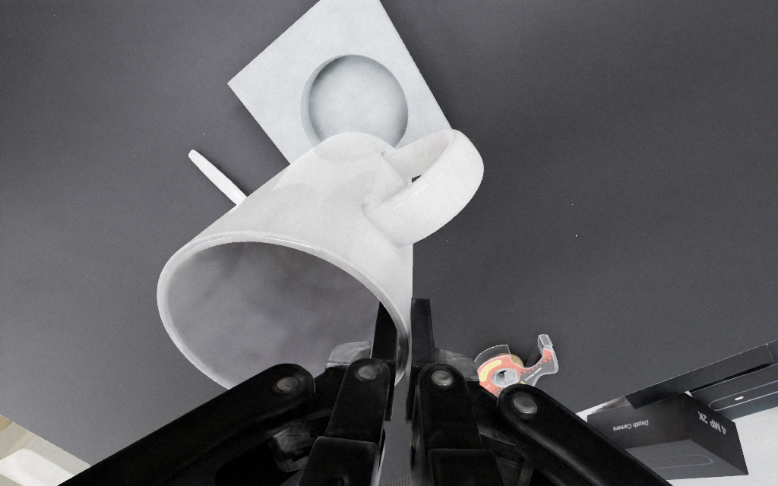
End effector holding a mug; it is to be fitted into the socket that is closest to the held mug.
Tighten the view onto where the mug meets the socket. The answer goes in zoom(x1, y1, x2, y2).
zoom(150, 0, 580, 430)
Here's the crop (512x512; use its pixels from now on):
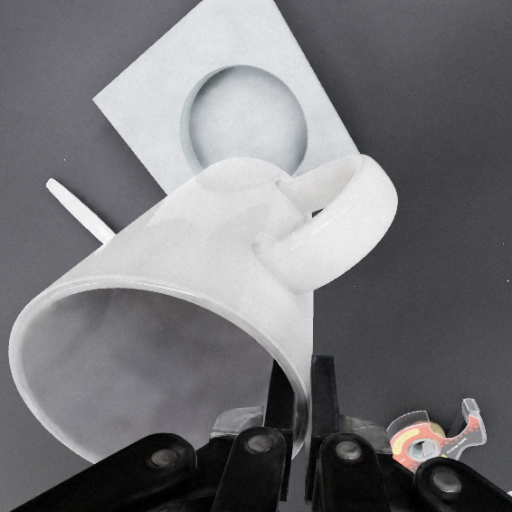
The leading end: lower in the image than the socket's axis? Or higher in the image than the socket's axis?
Lower
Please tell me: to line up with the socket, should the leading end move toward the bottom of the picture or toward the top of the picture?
Up
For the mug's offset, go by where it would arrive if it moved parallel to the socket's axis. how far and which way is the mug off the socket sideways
7.0 mm right
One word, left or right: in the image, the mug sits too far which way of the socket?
right
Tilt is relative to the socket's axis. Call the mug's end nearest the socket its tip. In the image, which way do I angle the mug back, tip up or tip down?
Tip down
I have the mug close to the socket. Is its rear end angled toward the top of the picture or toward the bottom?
Bottom
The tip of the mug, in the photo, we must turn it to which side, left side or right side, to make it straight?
left
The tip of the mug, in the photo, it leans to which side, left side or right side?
right
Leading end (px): [248, 220]
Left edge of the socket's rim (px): [179, 137]
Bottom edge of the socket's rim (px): [245, 201]
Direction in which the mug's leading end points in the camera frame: [0.13, -0.54, 0.83]
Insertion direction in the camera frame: [0.08, -0.47, 0.88]
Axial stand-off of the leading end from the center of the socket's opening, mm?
Unclear from nearly end-on: roughly 19 to 45 mm. A look from the side would help.
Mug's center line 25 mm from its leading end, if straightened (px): [240, 237]
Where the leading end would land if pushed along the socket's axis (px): [257, 203]
